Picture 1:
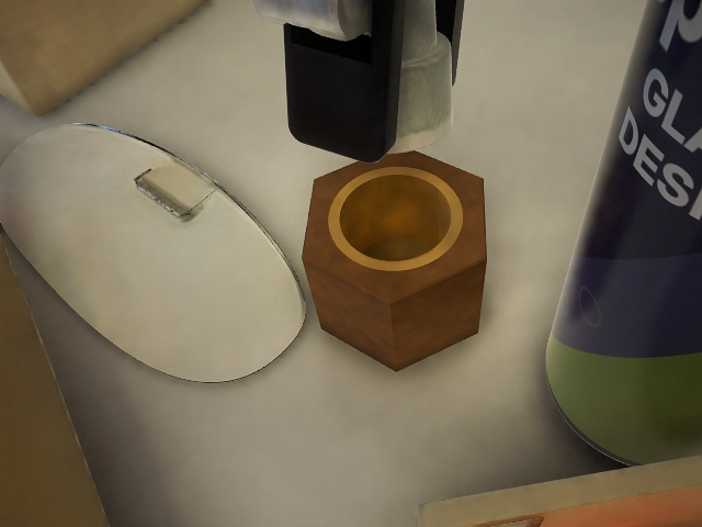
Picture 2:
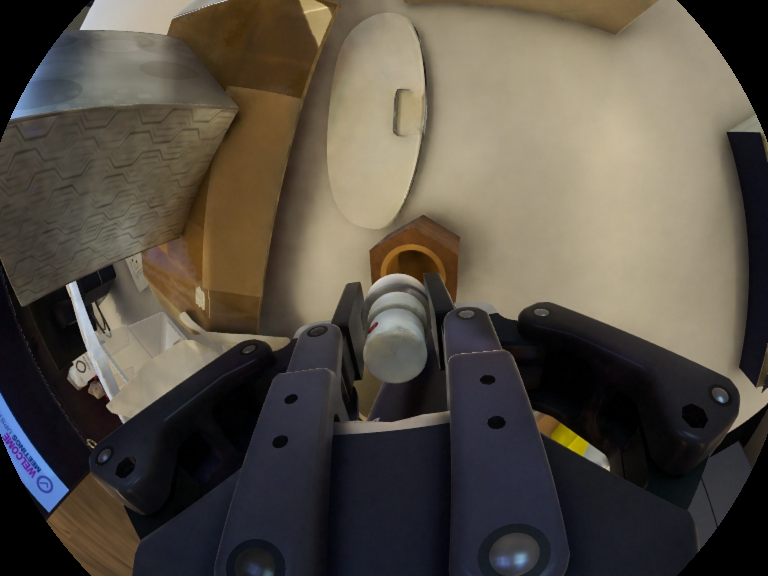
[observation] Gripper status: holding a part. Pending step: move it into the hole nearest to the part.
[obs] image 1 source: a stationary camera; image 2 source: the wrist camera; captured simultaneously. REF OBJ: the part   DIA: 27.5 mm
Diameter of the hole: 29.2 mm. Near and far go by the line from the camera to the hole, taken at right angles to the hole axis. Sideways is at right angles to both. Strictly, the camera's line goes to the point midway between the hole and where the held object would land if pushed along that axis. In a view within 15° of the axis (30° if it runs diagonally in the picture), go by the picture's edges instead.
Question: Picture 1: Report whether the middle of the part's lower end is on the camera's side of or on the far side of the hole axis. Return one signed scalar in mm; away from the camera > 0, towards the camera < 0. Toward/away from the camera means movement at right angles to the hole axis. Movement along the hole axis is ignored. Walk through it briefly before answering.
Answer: Picture 1: leading end at (389, 125), hole at (394, 215)
Picture 2: leading end at (397, 305), hole at (412, 276)
Let g be the gap along the axis, d the offset away from picture 1's camera, and s the offset to the right in picture 1
s ≈ 0.3 mm
In picture 1 it looks 19.9 mm out along the axis: 0.64 g + 0.77 d = 19.9
In picture 2 it looks 13.5 mm out along the axis: 0.41 g - 0.8 d + 0.43 s = 13.5
Solving: g = 31.7 mm, d = -0.5 mm
Answer: -0.5

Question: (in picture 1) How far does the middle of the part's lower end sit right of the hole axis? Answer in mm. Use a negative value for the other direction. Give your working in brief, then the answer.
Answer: Leading end at (389, 125), hole at (394, 215)
Gap along the axis ≈ 31.9 mm
Pushed straight in, it lands at (395, 216)
Its miss has a component of 1.0 px right
Scale that way ≈ 3.84 px/mm
Offset = 1.0 / 3.84 = 0.3 mm
Answer: 0.3

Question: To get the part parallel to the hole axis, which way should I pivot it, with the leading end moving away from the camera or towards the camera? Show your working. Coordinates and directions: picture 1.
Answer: If it were straight, the part would be seen about 47° from end-on
It's seen about 64° from end-on
Its tail end leans 64 - 47 = 17° away from the camera, so its leading end points towards the camera
Answer: away
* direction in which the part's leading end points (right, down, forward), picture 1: [0.09, 0.79, 0.61]
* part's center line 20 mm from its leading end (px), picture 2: (397, 322)
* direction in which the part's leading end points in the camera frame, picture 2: [0.05, -0.26, 0.97]
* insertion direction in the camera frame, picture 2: [0.28, -0.40, 0.87]
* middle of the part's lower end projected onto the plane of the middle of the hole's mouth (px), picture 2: (412, 277)

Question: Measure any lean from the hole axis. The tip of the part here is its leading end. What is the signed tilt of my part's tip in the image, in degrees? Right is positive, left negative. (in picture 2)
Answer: -8°

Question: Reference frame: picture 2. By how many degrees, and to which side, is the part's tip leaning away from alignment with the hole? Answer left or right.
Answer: 8 degrees, left
